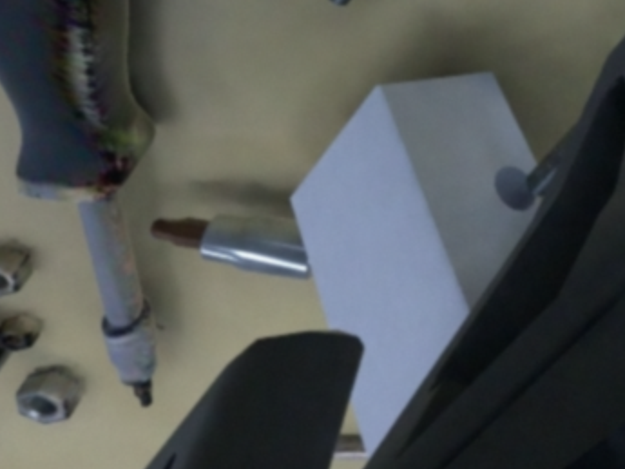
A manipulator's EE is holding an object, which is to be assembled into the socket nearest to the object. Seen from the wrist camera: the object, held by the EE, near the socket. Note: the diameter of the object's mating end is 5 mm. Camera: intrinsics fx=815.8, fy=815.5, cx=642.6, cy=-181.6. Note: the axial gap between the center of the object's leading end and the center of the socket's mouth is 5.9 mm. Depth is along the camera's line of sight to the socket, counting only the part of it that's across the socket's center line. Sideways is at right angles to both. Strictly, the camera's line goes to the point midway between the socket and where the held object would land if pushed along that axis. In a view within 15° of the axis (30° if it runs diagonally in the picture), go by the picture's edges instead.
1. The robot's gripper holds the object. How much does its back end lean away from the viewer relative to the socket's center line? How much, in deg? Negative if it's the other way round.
1.0
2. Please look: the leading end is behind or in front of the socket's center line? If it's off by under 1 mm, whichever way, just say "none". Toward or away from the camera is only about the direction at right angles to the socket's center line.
in front
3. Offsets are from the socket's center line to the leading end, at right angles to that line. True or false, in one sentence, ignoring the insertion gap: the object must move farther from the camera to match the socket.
True, it must move farther from the camera.
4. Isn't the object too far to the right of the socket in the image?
Yes
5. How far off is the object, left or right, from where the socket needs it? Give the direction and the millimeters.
3 mm right
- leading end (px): (536, 186)
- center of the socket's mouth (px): (515, 188)
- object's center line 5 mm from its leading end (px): (550, 170)
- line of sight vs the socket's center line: 46.1 deg
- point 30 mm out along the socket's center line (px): (602, 93)
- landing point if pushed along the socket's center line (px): (519, 203)
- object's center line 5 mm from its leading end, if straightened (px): (550, 170)
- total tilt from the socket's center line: 1.2 deg
